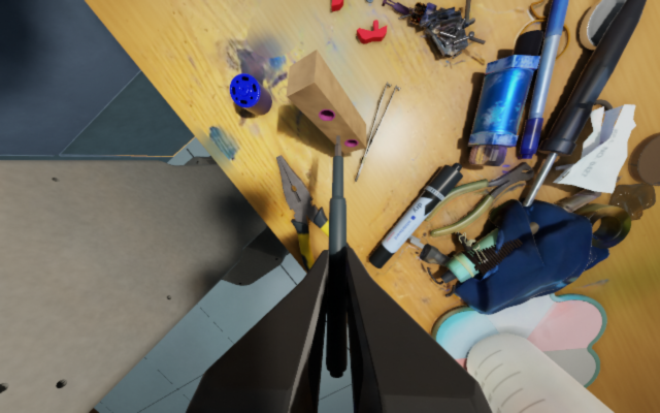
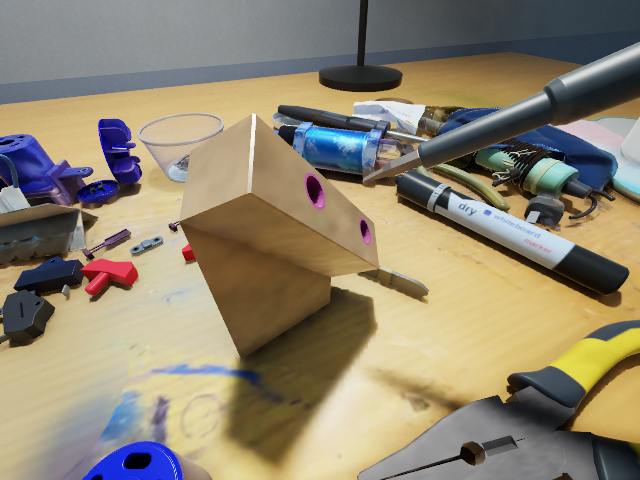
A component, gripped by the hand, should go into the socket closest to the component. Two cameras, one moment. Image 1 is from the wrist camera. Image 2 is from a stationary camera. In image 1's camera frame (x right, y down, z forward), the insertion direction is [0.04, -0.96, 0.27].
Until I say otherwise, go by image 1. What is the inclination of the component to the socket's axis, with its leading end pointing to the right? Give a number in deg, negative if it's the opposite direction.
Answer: -1
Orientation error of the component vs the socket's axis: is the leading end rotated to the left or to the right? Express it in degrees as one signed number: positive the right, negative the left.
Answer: -1
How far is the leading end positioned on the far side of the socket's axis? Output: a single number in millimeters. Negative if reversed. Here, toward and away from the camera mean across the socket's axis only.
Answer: 5.3
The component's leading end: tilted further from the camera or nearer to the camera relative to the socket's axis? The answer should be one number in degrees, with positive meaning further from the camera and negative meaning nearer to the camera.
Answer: 2
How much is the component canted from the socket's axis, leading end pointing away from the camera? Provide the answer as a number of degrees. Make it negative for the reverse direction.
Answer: 2
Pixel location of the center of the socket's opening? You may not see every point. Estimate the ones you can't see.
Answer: [326, 115]
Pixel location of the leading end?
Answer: [338, 135]
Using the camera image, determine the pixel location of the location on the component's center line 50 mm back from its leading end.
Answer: [337, 205]
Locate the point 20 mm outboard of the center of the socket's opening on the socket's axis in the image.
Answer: [325, 141]
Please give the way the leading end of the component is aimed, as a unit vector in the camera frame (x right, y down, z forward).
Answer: [0.02, -0.95, 0.31]
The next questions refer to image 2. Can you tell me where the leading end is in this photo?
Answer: [363, 180]
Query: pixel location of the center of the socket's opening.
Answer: [315, 191]
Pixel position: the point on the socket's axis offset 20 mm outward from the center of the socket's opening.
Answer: [380, 167]
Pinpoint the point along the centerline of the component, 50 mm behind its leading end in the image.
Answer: [572, 97]
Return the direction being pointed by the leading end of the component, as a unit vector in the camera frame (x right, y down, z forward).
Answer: [-0.84, 0.26, 0.48]
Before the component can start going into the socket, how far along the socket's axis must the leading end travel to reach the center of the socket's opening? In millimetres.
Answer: 11.7 mm
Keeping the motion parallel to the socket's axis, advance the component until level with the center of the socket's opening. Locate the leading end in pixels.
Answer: [329, 192]
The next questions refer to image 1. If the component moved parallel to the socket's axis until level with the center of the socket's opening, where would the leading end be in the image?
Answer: [338, 121]
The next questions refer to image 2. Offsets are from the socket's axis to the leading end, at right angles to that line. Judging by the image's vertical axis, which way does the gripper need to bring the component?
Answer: Up
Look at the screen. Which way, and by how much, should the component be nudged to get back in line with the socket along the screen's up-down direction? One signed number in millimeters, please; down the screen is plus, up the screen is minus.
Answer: -1.7 mm
